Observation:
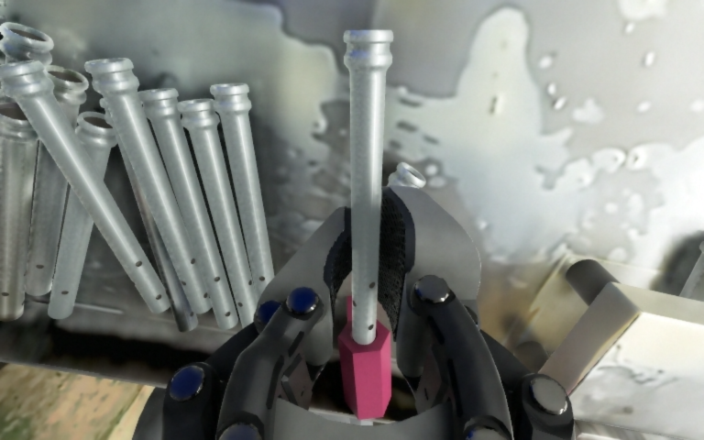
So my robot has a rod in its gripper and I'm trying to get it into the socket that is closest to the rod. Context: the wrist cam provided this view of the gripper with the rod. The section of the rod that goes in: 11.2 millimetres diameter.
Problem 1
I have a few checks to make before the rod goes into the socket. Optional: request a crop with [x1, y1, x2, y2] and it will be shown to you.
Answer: [310, 270, 410, 370]
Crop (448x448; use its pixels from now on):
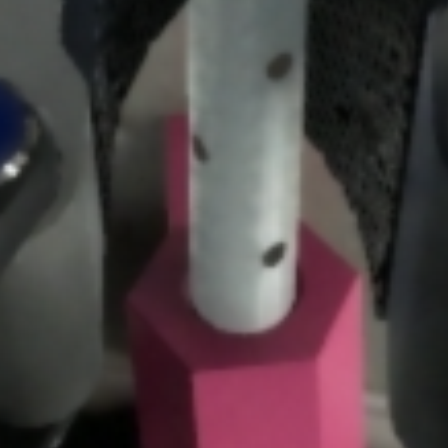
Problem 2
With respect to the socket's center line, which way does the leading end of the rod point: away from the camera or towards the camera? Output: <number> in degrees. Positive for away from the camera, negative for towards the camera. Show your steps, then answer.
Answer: If it were straight, the rod would be seen about 44° from end-on
It's seen about 42° from end-on
Its back end leans 44 - 42 = 2° towards the camera, so its leading end points away from the camera
=> 2
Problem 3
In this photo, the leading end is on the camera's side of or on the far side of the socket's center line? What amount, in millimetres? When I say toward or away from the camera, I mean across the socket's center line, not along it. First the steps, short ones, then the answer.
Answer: Leading end at [242, 293], socket at [243, 285]
Gap along the axis ≈ 0.7 mm
Pushed straight in, it lands at [242, 298]
Its miss has a component of 13.7 px towards the camera
Scale that way ≈ 7.08 px/mm
Offset = 13.7 / 7.08 = 1.9 mm
=> Camera's side, 1.9 mm
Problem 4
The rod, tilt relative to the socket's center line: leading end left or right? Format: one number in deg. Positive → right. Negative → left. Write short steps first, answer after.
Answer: Leading end at [242, 293]
30 mm back along its center line: [246, 76]
If it were straight, that would be at [228, 70]
The difference has a component of 17.4 px right
At about 10.24 px/mm, that's 17.4 / 10.24 = 1.7 mm
Its back end leans asin(1.7 / 30) = 3° that way, so its leading end points left
=> -3
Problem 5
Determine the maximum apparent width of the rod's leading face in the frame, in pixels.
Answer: 105 px
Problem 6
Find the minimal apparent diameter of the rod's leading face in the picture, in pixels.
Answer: 82 px
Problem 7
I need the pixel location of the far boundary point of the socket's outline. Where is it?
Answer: [240, 240]
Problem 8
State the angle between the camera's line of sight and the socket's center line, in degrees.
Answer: 44°
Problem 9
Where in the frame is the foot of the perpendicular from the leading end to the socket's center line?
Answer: [242, 280]
